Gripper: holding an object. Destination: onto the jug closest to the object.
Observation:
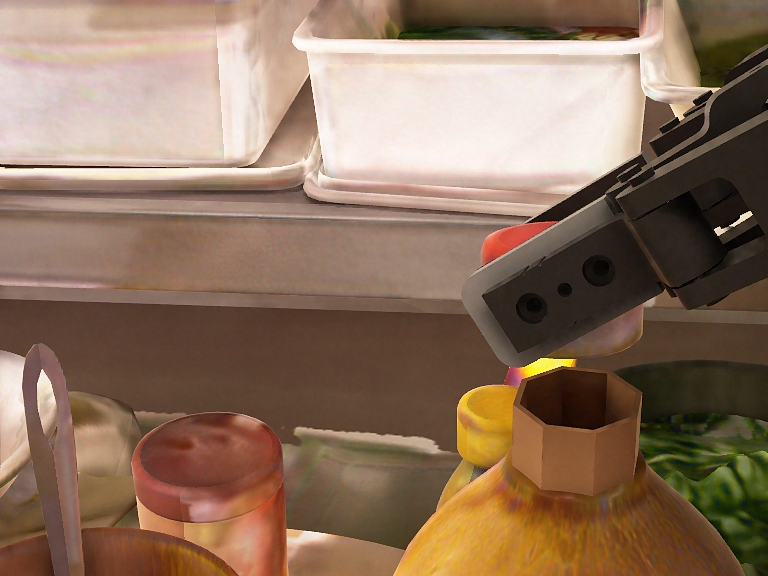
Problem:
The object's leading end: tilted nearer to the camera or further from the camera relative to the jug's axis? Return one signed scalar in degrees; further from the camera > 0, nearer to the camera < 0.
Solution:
-10
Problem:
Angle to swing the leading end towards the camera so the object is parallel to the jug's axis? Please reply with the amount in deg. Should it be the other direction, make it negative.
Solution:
-10
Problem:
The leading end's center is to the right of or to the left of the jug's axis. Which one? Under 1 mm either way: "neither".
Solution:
left
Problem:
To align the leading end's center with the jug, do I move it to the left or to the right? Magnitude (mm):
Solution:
4 mm right
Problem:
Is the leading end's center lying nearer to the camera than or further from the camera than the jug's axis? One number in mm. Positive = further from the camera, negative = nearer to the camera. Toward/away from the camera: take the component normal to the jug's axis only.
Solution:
-3
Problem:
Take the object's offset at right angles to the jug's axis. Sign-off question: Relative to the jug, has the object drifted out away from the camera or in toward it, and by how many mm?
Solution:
In toward the camera, 3 mm
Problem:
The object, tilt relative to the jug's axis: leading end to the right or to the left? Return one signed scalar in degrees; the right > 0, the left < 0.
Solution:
+1
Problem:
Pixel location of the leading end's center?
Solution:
[560, 333]
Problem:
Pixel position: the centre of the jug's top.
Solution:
[578, 397]
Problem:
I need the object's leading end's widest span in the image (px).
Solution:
161
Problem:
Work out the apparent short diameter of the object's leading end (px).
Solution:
51
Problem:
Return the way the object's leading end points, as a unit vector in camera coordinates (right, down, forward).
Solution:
[0.02, 0.96, 0.29]
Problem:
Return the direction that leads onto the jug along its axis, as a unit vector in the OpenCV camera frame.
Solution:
[0.03, 0.89, 0.46]
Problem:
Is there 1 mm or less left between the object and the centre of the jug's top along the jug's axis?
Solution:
no
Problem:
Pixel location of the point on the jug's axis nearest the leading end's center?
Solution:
[580, 327]
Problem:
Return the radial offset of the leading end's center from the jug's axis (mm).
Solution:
5
